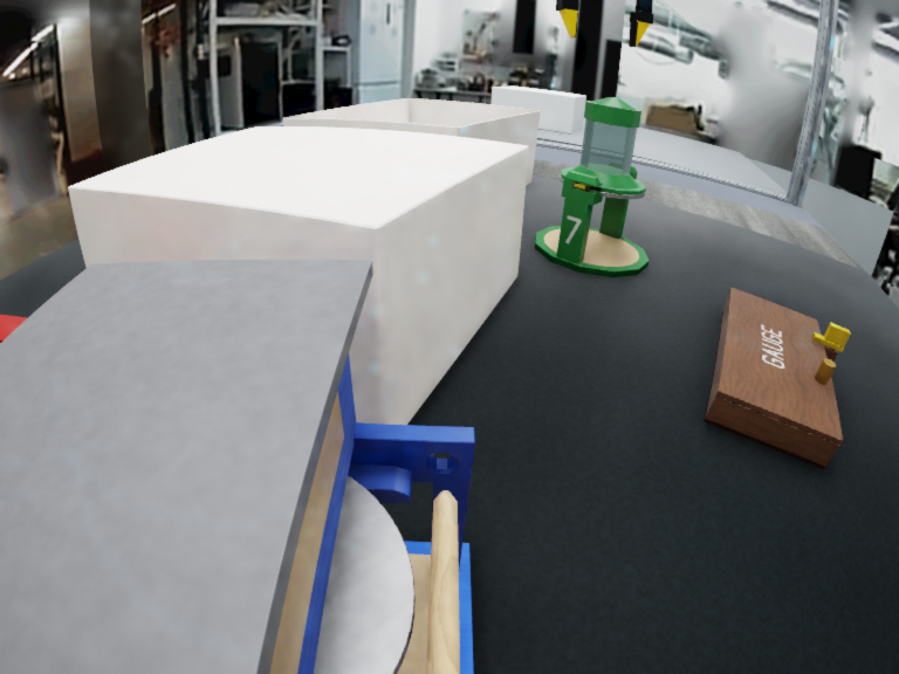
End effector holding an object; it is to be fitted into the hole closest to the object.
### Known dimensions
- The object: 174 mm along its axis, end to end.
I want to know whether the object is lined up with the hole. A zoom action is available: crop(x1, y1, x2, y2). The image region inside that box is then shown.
crop(360, 410, 520, 570)
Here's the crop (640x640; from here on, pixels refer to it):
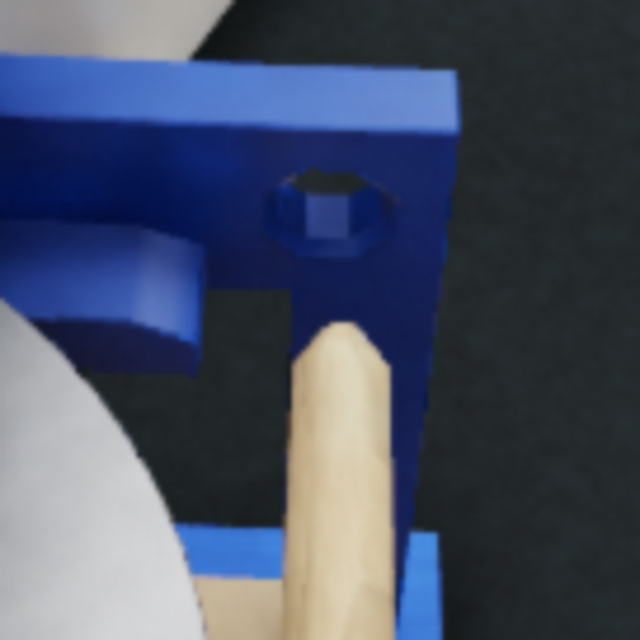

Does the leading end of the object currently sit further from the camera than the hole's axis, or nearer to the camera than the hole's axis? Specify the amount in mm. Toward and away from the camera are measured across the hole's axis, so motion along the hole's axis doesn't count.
further, 3.0 mm

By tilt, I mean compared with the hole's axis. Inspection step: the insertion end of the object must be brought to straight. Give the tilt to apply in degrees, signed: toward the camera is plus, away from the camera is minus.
12°
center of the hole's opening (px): (330, 214)
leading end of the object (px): (341, 335)
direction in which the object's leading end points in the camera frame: [0.00, -0.37, 0.93]
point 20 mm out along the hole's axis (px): (328, 395)
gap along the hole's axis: 11.5 mm
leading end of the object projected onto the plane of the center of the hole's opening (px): (342, 235)
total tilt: 12°
